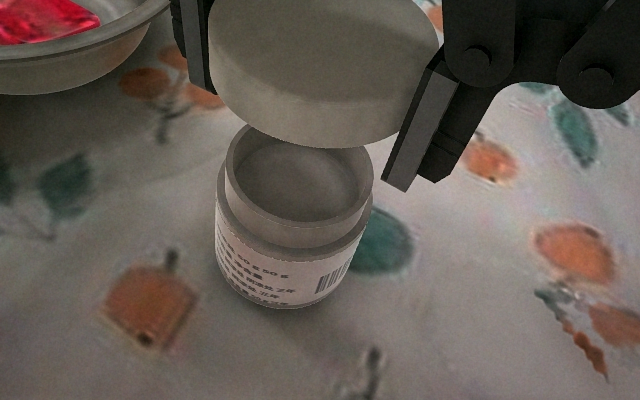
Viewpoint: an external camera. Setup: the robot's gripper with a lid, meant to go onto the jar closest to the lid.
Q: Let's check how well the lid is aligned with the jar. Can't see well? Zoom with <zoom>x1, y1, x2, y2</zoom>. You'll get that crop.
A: <zoom>120, 0, 510, 390</zoom>
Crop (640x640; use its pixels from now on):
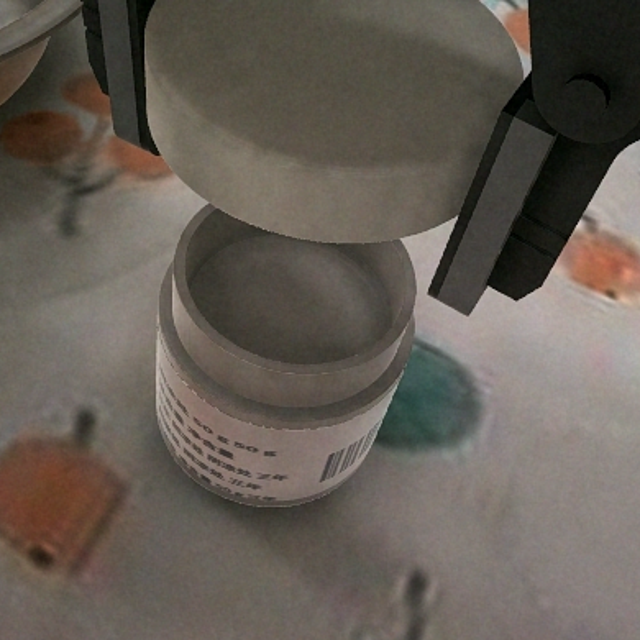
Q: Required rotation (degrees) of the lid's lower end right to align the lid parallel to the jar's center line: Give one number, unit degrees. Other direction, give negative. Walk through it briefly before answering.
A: Lower end at (327, 114)
10 mm back along its center line: (336, 55)
If it were straight, that would be at (339, 57)
The difference has a component of 2.9 px left
At about 7.42 px/mm, that's 2.9 / 7.42 = 0.4 mm
Its rear end leans asin(0.4 / 10) = 2° that way, so its lower end points right
Answer: -2
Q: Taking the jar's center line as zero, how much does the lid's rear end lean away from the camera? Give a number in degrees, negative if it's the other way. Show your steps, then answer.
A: Lower end at (327, 114)
10 mm back along its center line: (336, 55)
If it were straight, that would be at (339, 57)
The difference has a component of 2.0 px farther from the camera
At about 4.7 px/mm, that's 2.0 / 4.7 = 0.4 mm
Its rear end leans asin(0.4 / 10) = 2° that way, so its lower end points closer to the camera
Answer: +2
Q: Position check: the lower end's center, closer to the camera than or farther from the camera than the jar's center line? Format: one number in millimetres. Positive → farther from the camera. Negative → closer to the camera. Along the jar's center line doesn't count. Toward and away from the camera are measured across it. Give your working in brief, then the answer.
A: Lower end at (327, 114), jar at (297, 270)
Gap along the axis ≈ 35.5 mm
Pushed straight on, it lands at (294, 267)
Its miss has a component of 2.1 px farther from the camera
Scale that way ≈ 4.42 px/mm
Offset = 2.1 / 4.42 = 0.5 mm
Answer: +0.5
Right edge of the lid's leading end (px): (500, 147)
